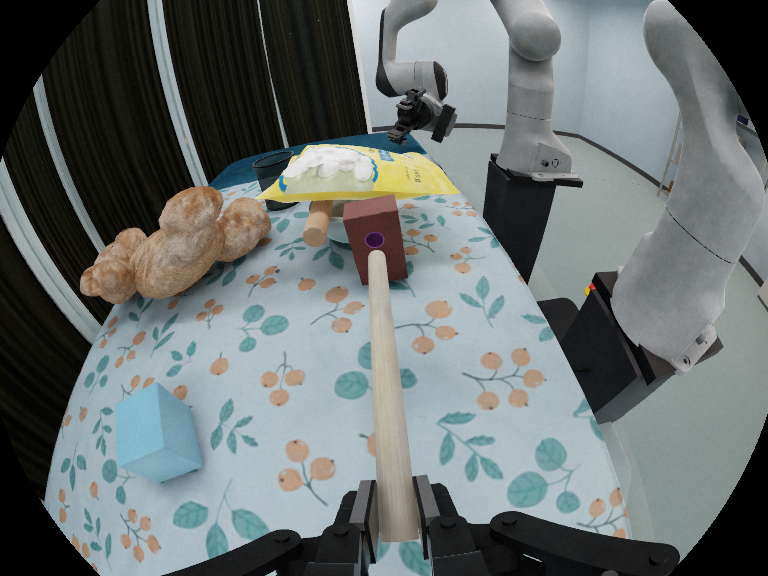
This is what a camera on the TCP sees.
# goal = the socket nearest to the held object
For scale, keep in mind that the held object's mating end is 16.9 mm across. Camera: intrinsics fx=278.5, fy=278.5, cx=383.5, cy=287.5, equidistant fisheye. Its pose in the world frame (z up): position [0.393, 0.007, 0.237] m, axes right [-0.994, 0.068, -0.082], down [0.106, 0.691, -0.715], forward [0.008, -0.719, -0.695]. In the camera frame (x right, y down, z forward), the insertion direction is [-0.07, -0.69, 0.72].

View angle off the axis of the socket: 34°
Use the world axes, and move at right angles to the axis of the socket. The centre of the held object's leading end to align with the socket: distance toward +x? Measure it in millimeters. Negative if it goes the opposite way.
0.9
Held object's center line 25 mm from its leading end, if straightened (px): (378, 274)
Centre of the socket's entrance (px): (374, 240)
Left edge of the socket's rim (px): (366, 240)
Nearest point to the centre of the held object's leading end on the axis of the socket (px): (376, 260)
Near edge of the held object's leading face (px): (376, 249)
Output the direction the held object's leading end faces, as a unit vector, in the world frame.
[0.00, -0.99, -0.13]
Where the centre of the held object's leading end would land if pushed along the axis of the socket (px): (375, 236)
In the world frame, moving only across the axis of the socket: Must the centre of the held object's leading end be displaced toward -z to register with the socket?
Yes
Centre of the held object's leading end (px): (376, 257)
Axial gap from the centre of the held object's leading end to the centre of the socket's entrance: 37.2 mm
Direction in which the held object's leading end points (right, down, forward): [-0.06, -0.59, 0.80]
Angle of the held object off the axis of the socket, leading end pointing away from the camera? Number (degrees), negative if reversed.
8
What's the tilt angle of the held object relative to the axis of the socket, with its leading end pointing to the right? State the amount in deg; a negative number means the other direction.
0
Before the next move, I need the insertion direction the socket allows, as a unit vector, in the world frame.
[0.00, -1.00, 0.00]
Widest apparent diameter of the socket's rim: 17 px
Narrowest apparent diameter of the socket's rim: 14 px
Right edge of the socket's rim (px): (383, 239)
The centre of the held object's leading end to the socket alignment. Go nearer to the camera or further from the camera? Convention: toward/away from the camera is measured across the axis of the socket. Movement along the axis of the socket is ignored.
Further
